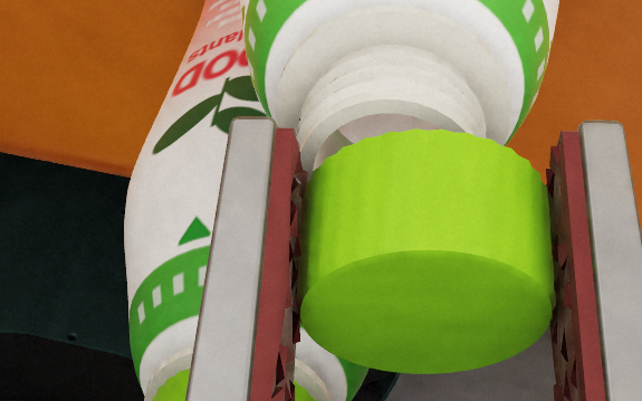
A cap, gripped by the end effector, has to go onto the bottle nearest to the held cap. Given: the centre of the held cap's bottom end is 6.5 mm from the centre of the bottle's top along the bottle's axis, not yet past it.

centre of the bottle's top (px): x=390, y=177
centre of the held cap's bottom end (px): x=425, y=207
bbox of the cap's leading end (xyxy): [302, 128, 548, 271]
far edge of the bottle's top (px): x=388, y=248
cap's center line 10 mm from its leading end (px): x=425, y=274
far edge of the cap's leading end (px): x=421, y=272
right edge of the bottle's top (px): x=483, y=180
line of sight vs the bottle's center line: 37°
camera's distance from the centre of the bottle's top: 13.2 cm
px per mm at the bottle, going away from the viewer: 6.0
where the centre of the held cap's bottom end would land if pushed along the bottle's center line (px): x=425, y=176
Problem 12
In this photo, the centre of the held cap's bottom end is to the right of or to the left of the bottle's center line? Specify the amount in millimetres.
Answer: 5 mm right
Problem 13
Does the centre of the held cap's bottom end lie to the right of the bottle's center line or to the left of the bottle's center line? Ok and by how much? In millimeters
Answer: 5 mm right
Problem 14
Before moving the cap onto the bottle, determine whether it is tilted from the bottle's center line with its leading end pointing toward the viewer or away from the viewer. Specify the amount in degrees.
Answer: 16° toward
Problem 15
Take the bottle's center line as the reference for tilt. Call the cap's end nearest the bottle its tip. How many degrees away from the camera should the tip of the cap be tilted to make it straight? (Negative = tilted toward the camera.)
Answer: 16°
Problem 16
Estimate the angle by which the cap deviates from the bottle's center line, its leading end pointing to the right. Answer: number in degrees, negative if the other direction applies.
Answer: -1
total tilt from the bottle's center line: 16°
